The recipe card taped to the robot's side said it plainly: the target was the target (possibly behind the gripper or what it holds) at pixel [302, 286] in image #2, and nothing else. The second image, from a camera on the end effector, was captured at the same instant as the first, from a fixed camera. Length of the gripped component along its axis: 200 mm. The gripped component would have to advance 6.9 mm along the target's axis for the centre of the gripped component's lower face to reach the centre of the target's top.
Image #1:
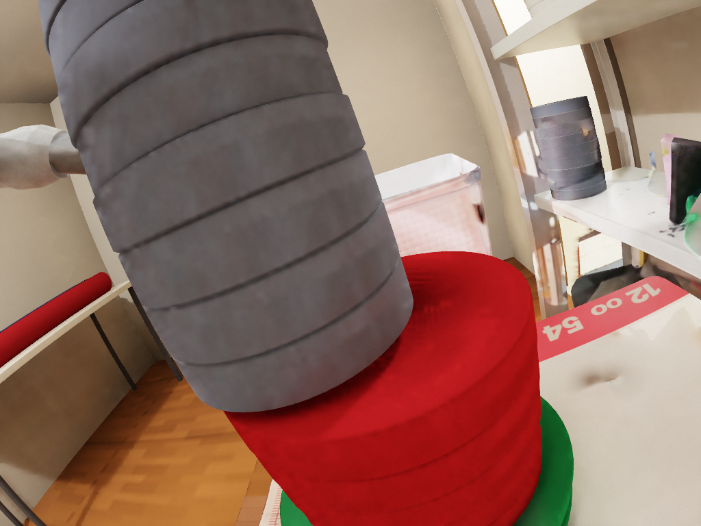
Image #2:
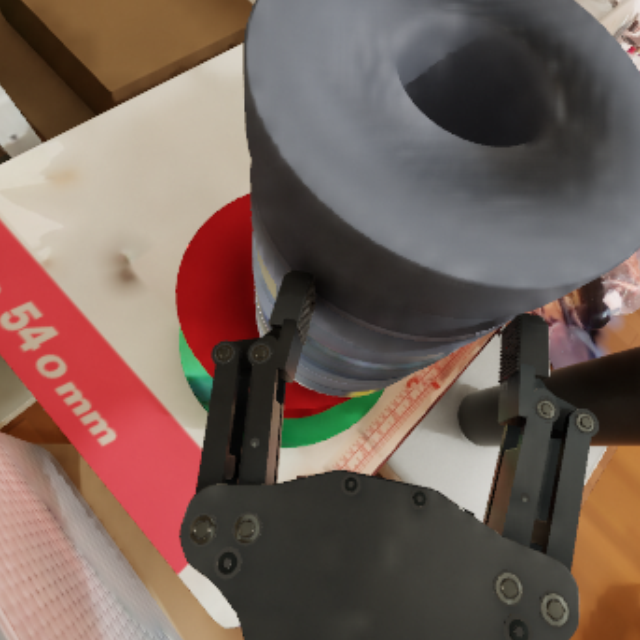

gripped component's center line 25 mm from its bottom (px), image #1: [278, 289]
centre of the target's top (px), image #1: [364, 317]
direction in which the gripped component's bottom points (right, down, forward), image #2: [-0.22, 0.37, 0.90]

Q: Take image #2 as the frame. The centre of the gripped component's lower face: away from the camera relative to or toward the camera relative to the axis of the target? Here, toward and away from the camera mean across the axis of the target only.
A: toward
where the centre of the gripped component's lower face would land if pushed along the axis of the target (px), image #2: [343, 311]
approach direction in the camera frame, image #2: [-0.20, 0.34, 0.92]
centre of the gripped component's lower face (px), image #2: [345, 308]
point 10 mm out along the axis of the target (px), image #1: [357, 300]
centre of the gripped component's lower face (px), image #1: [297, 331]
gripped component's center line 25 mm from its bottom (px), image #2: [352, 296]
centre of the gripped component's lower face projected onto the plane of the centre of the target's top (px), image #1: [302, 342]

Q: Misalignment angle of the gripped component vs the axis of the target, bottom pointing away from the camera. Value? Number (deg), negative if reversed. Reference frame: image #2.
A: -2

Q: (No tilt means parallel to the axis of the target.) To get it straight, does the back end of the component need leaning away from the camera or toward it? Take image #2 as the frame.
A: Toward the camera
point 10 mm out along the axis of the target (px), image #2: [303, 281]
